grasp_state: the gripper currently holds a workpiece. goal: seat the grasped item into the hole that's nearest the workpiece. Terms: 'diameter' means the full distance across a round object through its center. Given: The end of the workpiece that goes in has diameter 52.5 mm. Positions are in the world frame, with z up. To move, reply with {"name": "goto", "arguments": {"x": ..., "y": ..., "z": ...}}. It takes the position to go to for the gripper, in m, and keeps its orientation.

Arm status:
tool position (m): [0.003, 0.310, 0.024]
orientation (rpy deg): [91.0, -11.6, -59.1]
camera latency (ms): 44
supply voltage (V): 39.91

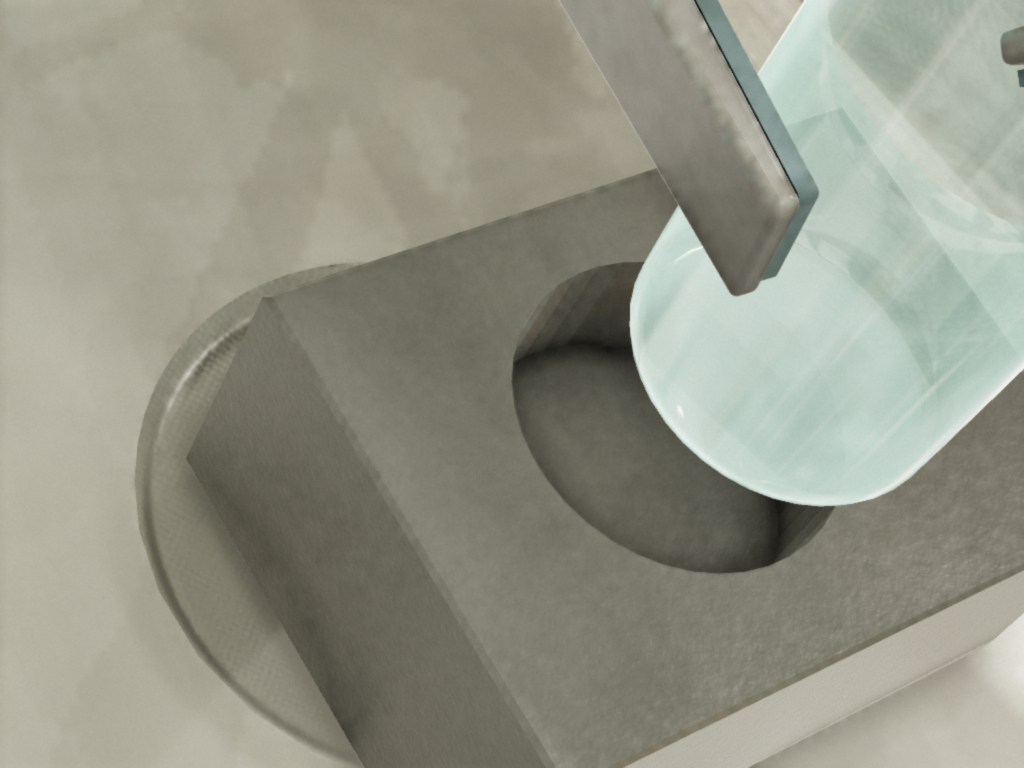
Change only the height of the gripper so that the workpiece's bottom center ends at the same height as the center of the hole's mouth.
{"name": "goto", "arguments": {"x": 0.003, "y": 0.310, "z": 0.020}}

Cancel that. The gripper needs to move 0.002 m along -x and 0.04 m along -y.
{"name": "goto", "arguments": {"x": 0.001, "y": 0.270, "z": 0.024}}
